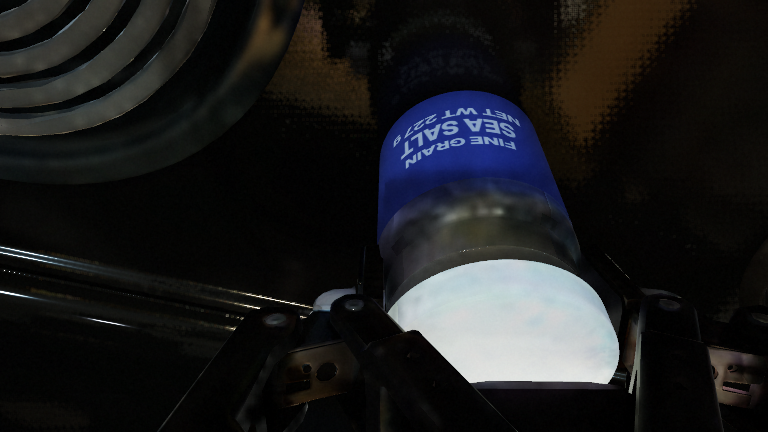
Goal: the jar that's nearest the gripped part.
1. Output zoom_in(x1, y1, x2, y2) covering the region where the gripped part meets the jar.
zoom_in(310, 22, 720, 432)
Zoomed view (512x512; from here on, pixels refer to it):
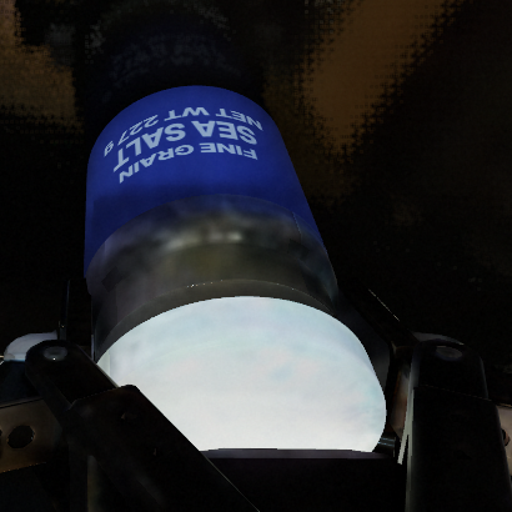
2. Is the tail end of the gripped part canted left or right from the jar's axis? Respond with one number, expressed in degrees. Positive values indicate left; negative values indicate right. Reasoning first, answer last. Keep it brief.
Leading end at (224, 398)
10 mm back along its center line: (232, 435)
If it were straight, that would be at (232, 436)
The difference has a component of 0.7 px right
At about 4.58 px/mm, that's 0.7 / 4.58 = 0.2 mm
Its tail end leans asin(0.2 / 10) = 1° that way, so its leading end points left
So: -1
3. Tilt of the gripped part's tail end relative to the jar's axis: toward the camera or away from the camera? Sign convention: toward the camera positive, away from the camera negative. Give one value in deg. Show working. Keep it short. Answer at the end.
If it were straight, the gripped part would be seen about 56° from end-on
It's seen about 53° from end-on
Its tail end leans 56 - 53 = 3° toward the camera, so its leading end points away from the camera
So: 3
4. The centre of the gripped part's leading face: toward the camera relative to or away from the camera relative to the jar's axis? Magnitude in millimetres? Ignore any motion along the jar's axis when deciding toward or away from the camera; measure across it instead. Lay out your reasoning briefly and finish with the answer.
Leading end at (224, 398), jar at (218, 368)
Gap along the axis ≈ 5.1 mm
Pushed straight on, it lands at (221, 380)
Its miss has a component of 11.9 px away from the camera
Scale that way ≈ 2.53 px/mm
Offset = 11.9 / 2.53 = 4.7 mm
So: 4.7 mm away
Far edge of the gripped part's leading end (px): (239, 474)
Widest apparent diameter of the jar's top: 252 px
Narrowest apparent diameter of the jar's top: 153 px
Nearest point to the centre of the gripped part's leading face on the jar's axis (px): (222, 386)
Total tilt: 3°
